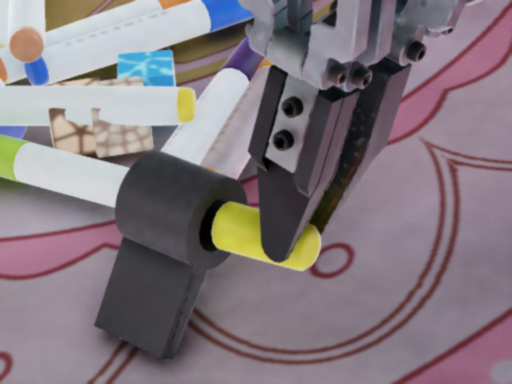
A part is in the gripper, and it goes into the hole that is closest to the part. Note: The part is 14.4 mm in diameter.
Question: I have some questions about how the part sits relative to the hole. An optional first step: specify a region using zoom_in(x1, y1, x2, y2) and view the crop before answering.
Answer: zoom_in(170, 150, 350, 330)
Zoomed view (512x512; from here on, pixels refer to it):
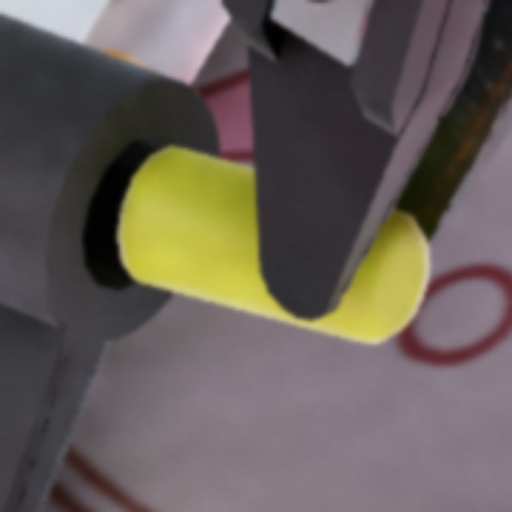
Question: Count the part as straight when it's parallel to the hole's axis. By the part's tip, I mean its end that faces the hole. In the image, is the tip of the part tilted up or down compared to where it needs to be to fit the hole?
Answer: down
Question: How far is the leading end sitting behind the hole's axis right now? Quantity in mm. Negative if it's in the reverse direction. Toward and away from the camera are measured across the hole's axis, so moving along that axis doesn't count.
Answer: -4.4
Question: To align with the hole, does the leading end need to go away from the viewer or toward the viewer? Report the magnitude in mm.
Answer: Away, 4.4 mm
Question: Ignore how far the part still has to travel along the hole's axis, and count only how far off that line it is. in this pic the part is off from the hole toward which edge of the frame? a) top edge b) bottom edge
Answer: a
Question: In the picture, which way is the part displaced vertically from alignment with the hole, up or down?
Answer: Up
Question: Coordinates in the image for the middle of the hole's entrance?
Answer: [135, 212]
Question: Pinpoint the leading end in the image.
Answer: [160, 214]
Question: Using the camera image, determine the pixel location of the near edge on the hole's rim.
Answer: [92, 195]
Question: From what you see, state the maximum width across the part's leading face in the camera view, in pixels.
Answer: 140 px
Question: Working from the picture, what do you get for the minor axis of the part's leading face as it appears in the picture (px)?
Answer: 77 px
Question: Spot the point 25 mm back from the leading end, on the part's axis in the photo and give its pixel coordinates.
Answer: [366, 271]
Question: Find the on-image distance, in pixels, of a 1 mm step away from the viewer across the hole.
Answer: 5.5
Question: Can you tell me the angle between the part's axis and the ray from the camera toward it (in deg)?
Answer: 56 degrees
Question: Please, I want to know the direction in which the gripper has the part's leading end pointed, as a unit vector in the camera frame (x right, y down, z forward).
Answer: [-0.81, -0.21, 0.55]
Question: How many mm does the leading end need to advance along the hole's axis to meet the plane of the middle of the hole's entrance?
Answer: 5.9 mm
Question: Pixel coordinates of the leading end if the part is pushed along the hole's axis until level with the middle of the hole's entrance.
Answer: [115, 196]
